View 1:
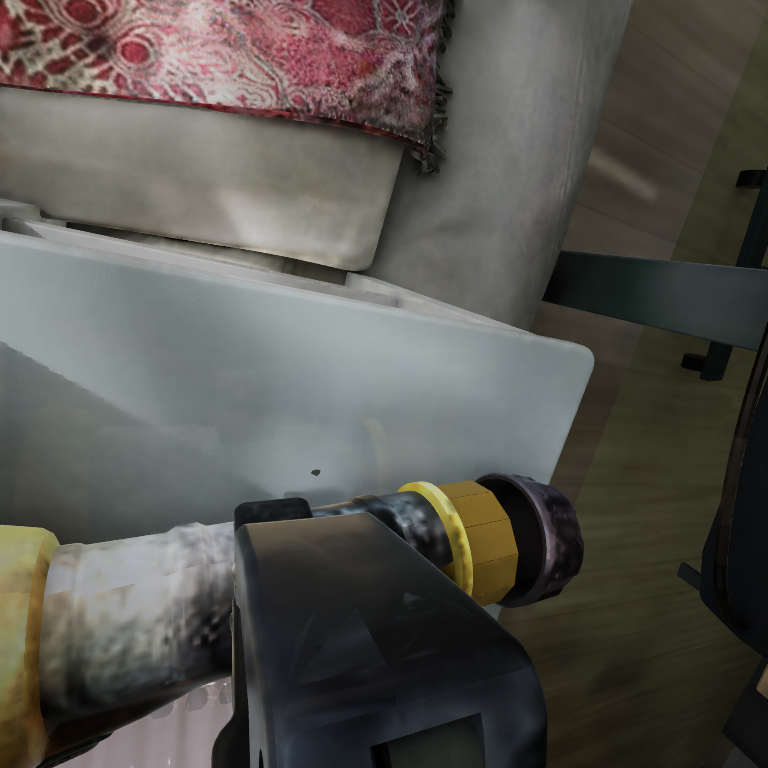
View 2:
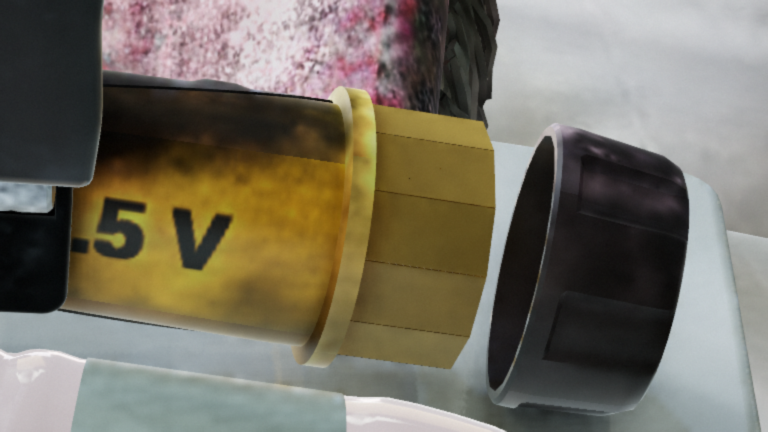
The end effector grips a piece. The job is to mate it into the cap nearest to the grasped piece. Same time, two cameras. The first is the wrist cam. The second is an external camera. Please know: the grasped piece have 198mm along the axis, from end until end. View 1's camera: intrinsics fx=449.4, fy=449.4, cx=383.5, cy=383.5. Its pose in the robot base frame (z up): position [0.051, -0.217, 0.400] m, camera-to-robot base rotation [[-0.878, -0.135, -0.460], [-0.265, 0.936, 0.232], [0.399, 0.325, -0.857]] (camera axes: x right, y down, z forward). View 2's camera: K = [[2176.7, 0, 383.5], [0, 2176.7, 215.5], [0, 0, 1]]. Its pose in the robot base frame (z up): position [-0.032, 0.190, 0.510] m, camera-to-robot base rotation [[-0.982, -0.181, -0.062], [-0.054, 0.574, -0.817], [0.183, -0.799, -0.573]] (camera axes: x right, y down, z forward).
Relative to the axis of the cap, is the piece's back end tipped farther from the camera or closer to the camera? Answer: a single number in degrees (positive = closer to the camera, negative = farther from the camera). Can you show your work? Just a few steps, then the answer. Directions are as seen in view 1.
Leading end at (475, 539)
50 mm back along its center line: (360, 565)
If it were straight, that would be at (363, 546)
The difference has a component of 5.0 px farther from the camera
At about 1.36 px/mm, that's 5.0 / 1.36 = 3.7 mm
Its back end leans asin(3.7 / 50) = 4° that way, so its leading end points closer to the camera
Answer: -4
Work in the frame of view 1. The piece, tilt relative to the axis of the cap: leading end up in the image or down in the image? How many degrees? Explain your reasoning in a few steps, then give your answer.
Leading end at (475, 539)
50 mm back along its center line: (360, 565)
If it were straight, that would be at (363, 546)
The difference has a component of 19.5 px down in the image
At about 3.14 px/mm, that's 19.5 / 3.14 = 6.2 mm
Its back end leans asin(6.2 / 50) = 7° that way, so its leading end points up in the image
Answer: up, 7 deg
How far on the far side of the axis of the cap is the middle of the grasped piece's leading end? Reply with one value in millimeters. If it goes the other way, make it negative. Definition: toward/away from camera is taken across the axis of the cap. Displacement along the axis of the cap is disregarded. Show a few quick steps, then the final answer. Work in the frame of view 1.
View 1: leading end at (475, 539), cap at (496, 537)
View 2: leading end at (458, 245), cap at (520, 262)
Let g be the gap along the axis, d the offset away from view 1's camera, and s the offset downward in view 1
s ≈ 0.2 mm
In view 1 it looks 8.0 mm out along the axis: 0.72 g + 0.69 d = 8.0
In view 2 it looks -0.6 mm across the axis (down is positive): 1.0 d - 0.05 s = -0.6
Solving: g = 11.7 mm, d = -0.6 mm
Answer: -0.6
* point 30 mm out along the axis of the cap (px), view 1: (437, 541)
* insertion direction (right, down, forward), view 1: [0.86, 0.12, 0.49]
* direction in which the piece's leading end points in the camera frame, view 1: [0.88, -0.02, 0.47]
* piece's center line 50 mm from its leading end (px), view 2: (185, 206)
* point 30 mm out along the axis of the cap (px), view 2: (358, 227)
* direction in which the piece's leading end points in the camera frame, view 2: [0.97, 0.14, 0.21]
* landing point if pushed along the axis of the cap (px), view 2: (521, 259)
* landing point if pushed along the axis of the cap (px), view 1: (497, 537)
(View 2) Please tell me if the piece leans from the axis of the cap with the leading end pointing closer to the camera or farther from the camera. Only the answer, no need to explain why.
farther
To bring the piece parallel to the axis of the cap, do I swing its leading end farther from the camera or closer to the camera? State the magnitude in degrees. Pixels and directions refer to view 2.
closer, 7 deg
